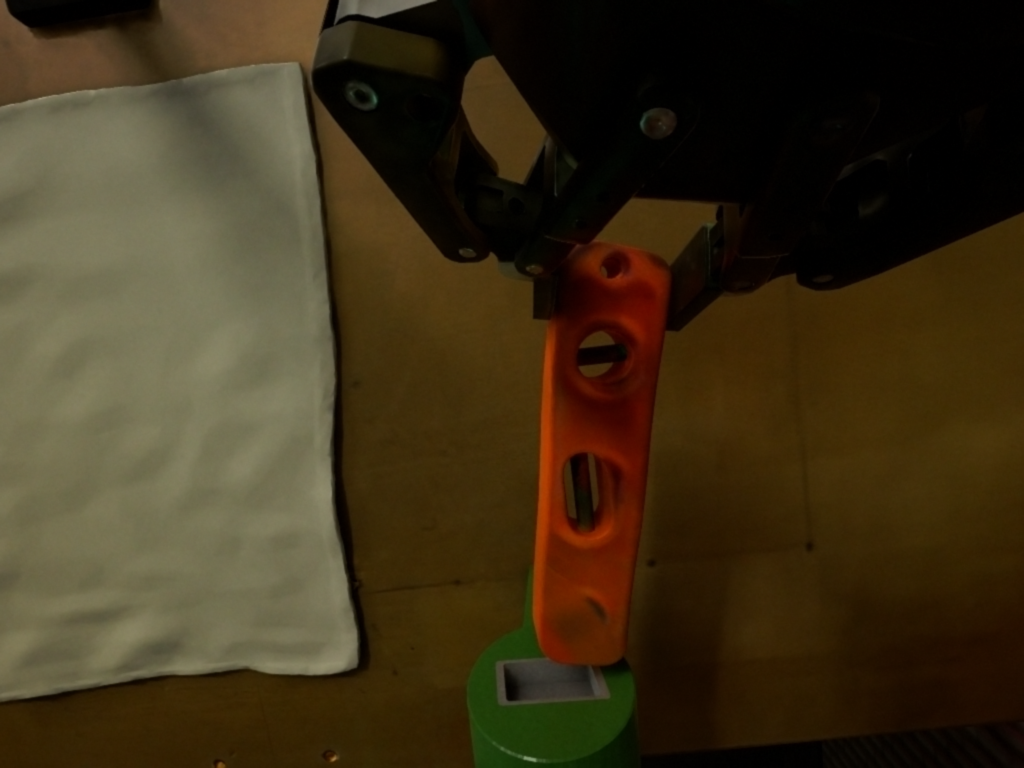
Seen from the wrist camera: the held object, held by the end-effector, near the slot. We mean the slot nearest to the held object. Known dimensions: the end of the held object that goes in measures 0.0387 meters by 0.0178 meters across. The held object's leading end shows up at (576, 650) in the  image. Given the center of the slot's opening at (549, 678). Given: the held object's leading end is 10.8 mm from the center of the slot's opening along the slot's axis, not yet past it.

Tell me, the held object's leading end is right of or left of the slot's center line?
Right
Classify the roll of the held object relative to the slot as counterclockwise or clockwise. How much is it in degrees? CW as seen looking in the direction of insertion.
Counterclockwise, 1°
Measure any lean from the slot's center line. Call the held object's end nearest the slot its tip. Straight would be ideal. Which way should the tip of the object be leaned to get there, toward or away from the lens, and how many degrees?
Toward the lens, 2°
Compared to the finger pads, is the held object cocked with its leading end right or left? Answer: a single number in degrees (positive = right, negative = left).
2
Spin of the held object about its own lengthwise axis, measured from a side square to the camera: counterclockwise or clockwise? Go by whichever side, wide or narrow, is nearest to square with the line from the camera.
Counterclockwise
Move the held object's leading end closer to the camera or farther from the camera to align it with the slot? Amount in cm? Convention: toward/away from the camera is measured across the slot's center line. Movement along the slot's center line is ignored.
Closer, 0.20 cm
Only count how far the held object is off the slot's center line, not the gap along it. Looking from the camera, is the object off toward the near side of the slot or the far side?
Far side
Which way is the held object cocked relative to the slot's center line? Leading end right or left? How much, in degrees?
Left, 8°
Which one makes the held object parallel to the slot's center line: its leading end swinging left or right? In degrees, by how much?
Right, 8°
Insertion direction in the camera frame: [0.10, 0.99, 0.12]
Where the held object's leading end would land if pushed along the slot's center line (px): (578, 673)
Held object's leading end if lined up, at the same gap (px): (547, 655)
